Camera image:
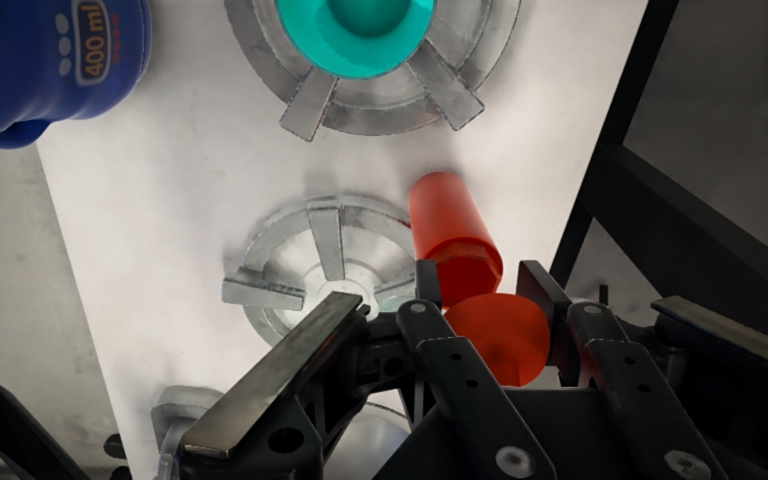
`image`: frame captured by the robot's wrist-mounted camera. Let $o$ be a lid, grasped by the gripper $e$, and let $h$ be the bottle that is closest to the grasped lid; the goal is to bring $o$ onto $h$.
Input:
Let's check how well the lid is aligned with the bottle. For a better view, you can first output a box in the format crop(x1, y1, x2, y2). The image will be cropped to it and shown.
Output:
crop(340, 140, 610, 410)
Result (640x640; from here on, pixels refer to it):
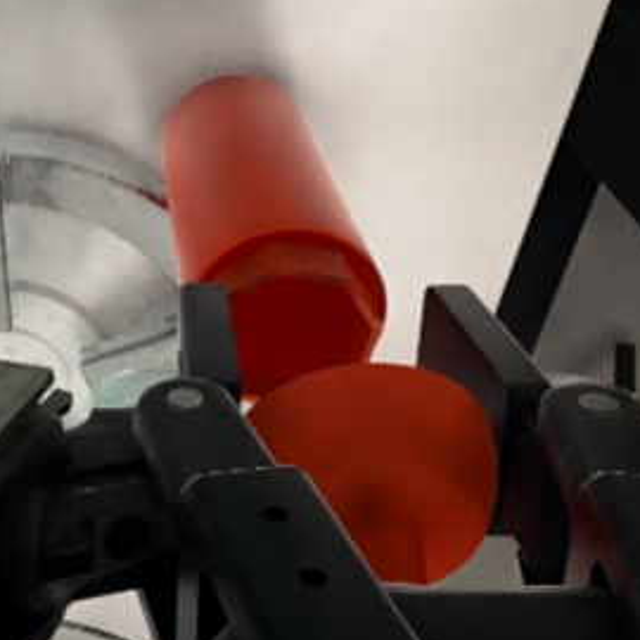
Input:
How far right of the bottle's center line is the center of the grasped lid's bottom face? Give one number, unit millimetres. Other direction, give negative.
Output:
5
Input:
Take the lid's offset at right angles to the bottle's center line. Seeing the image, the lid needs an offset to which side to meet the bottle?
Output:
The left
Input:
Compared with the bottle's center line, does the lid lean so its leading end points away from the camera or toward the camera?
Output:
Toward
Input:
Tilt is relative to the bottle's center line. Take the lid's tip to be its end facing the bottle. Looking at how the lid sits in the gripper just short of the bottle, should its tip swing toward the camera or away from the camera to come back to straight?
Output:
Its tip should swing 8° away from the camera.
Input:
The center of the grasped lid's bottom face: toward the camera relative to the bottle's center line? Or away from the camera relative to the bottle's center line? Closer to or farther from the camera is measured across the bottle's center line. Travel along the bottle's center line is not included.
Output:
Toward
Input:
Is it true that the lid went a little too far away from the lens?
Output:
No
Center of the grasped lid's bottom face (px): (354, 456)
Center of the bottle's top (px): (290, 342)
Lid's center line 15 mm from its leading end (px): (376, 551)
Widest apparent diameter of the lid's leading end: 271 px
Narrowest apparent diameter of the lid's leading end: 174 px
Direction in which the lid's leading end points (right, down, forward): [0.01, -0.61, 0.79]
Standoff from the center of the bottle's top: 35 mm
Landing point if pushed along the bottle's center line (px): (318, 310)
